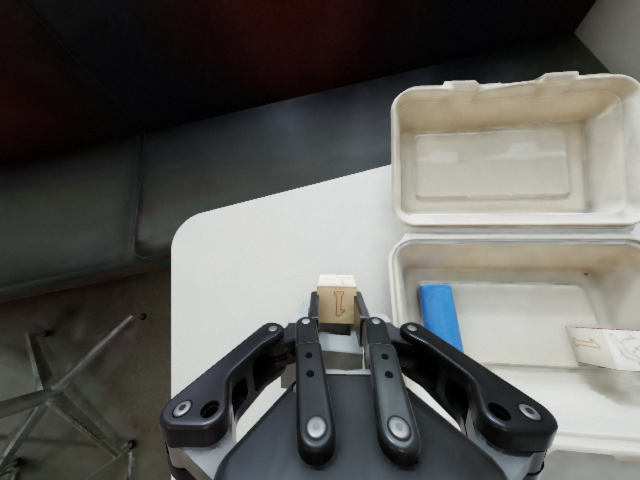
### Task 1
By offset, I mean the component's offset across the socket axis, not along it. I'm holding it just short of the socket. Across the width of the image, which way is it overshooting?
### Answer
To the right.
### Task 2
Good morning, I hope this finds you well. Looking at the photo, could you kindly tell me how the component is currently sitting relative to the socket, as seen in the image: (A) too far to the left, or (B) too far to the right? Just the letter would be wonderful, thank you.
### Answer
B
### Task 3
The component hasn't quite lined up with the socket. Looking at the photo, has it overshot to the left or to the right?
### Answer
It has overshot to the right.
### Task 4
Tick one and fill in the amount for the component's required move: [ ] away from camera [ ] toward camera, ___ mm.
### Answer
Toward camera, 5 mm
